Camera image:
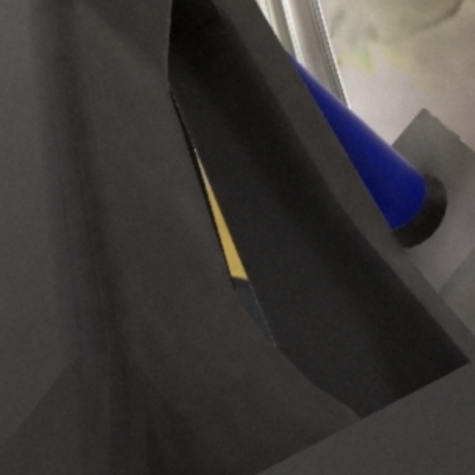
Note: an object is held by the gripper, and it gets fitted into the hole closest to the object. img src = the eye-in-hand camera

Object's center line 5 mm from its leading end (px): (366, 171)
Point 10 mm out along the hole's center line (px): (349, 159)
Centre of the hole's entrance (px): (413, 210)
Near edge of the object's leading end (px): (418, 215)
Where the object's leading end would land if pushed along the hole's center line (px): (410, 209)
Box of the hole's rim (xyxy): [380, 174, 447, 248]

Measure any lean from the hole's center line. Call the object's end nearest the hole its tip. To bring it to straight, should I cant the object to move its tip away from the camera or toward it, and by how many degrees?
Tip away from the camera, 4°

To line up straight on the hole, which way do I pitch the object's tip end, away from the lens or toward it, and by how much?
Away from the lens, 4°
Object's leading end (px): (399, 200)
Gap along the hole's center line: 1.8 mm

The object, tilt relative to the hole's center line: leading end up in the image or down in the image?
Down
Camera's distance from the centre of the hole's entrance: 15.6 cm

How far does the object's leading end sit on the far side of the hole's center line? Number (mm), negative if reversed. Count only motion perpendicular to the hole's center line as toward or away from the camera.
+0.3

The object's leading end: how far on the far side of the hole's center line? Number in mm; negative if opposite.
+0.3
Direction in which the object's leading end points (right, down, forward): [0.60, 0.62, 0.51]
